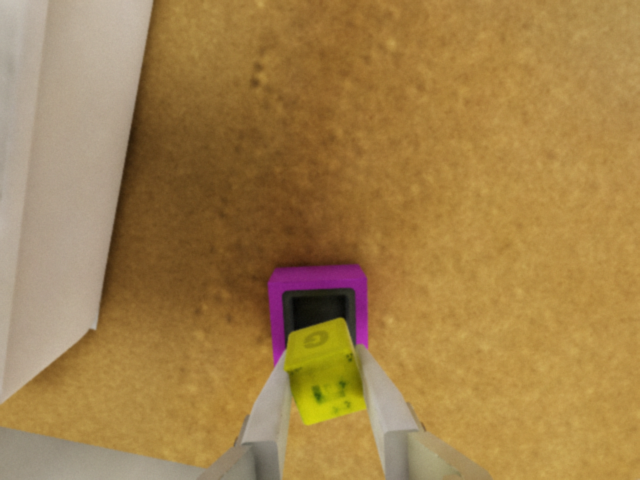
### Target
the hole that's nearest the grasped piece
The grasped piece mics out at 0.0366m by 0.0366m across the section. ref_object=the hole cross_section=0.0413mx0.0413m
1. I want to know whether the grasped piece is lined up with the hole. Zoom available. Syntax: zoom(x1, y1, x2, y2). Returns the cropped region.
zoom(240, 280, 380, 420)
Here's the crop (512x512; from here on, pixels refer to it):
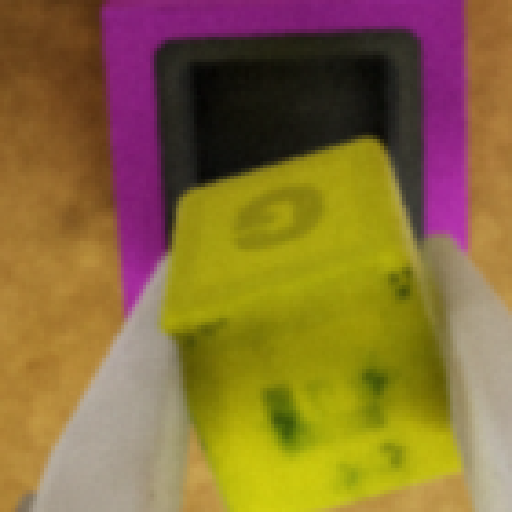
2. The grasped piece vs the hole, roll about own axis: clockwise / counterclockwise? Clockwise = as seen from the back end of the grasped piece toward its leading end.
Counterclockwise
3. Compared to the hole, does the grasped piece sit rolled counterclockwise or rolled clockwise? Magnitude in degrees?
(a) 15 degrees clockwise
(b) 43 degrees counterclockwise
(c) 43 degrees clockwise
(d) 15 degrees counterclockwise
d
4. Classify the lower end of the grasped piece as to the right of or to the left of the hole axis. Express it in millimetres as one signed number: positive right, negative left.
+1.9
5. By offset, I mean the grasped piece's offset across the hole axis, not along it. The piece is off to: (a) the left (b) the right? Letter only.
b
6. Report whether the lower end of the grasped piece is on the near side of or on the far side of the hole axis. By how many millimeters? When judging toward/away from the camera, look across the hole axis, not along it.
7.1 mm to the far side
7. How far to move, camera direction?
7.1 mm toward the camera.
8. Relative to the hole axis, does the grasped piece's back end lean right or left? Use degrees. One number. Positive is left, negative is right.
0
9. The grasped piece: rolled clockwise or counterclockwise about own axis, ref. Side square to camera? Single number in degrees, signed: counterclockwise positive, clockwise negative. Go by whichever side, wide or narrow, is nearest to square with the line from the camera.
+14
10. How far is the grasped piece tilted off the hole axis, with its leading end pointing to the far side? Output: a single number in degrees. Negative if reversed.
-2
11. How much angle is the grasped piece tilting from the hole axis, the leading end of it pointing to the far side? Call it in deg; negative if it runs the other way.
-2
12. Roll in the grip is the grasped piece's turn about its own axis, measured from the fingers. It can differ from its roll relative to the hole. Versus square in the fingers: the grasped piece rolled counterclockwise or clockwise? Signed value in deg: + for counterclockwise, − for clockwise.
+14
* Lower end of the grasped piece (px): (308, 249)
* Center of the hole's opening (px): (292, 159)
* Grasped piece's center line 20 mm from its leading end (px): (313, 325)
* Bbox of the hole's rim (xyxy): [178, 51, 401, 262]
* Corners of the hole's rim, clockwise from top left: (178, 62), (397, 51), (401, 252), (191, 262)
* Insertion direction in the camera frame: [-0.02, -0.17, 0.99]
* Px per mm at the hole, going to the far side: 4.8
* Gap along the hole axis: 19.4 mm
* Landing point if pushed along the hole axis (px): (304, 192)
